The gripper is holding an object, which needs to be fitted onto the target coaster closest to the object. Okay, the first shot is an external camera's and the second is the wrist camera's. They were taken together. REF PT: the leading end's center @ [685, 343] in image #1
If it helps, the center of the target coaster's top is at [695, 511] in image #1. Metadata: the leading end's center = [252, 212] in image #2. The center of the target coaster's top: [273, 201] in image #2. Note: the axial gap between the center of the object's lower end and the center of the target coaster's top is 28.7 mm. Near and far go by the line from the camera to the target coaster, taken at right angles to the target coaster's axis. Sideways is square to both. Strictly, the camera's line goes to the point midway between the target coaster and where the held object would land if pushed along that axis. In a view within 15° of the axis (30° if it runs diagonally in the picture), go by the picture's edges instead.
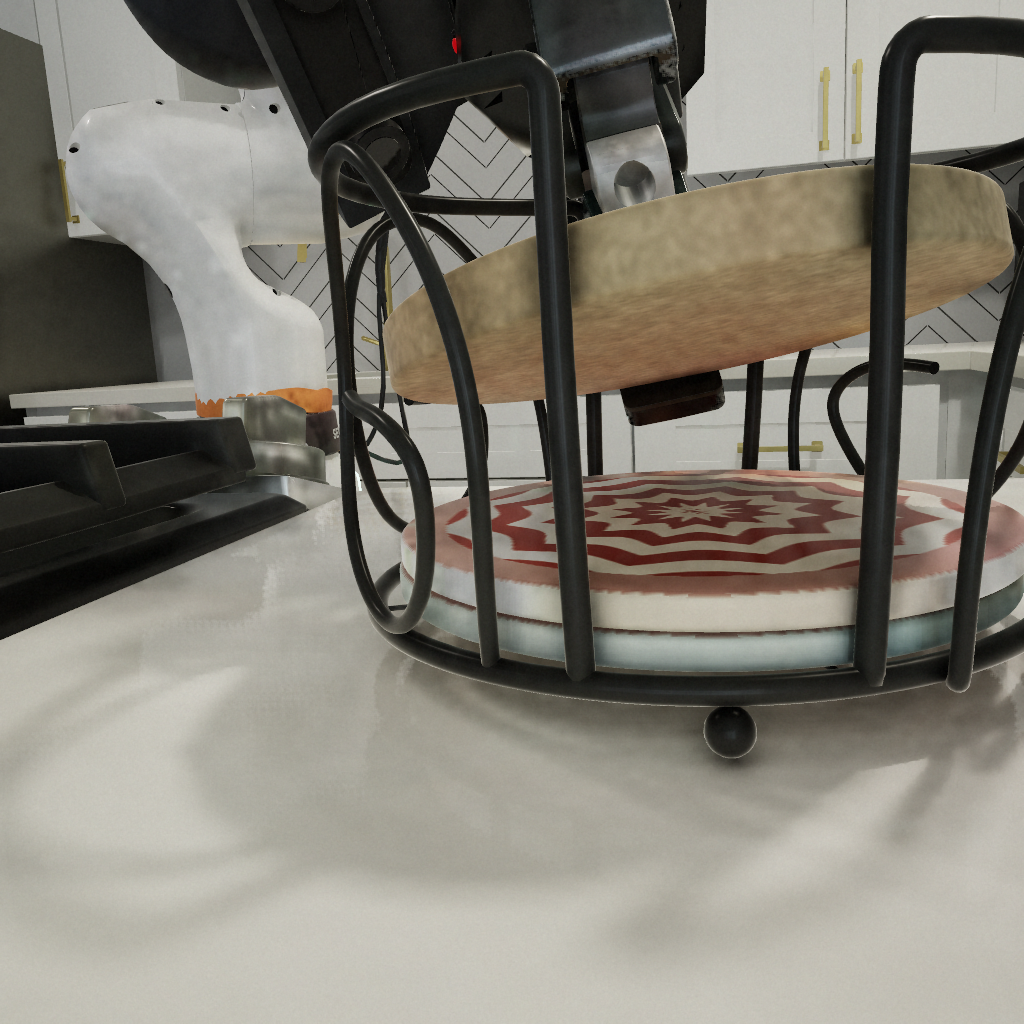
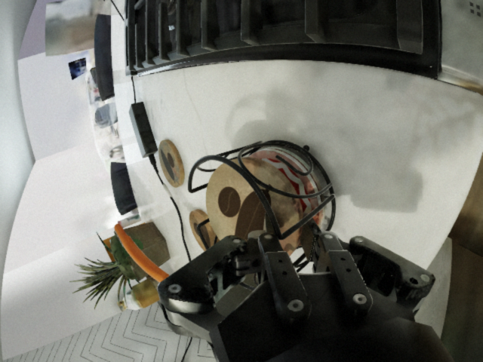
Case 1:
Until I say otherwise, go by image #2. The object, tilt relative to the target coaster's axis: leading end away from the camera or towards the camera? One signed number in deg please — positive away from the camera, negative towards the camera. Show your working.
Leading end at [252, 212]
10 mm back along its center line: [245, 216]
If it were straight, that would be at [243, 217]
The difference has a component of 1.4 px towards the camera
At about 0.65 px/mm, that's 1.4 / 0.65 = 2.2 mm
Its tail end leans asin(2.2 / 10) = 13° that way, so its leading end points away from the camera
=> 13
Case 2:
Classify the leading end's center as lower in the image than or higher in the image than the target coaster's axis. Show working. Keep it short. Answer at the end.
Leading end at [252, 212], target coaster at [273, 201]
Gap along the axis ≈ 28.7 mm
Pushed straight on, it lands at [273, 200]
Its miss has a component of 1.1 px up in the image
Scale that way ≈ 1.03 px/mm
Offset = 1.1 / 1.03 = 1.1 mm
=> higher
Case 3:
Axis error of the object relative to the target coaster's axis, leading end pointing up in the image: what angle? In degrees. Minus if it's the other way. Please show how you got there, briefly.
Leading end at [252, 212]
10 mm back along its center line: [245, 216]
If it were straight, that would be at [243, 217]
The difference has a component of 0.0 px up in the image
At about 1.17 px/mm, that's 0.0 / 1.17 = 0.0 mm
Its tail end leans asin(0.0 / 10) = 0° that way
=> 0
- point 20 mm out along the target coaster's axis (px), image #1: [693, 395]
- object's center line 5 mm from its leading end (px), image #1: [680, 314]
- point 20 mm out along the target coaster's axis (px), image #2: [259, 210]
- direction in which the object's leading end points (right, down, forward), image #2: [0.62, -0.22, 0.76]
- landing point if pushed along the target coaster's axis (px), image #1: [688, 511]
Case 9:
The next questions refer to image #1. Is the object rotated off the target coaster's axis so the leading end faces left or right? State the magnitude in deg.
9° right
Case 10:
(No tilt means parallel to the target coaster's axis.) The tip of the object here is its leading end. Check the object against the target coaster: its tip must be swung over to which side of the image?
Left
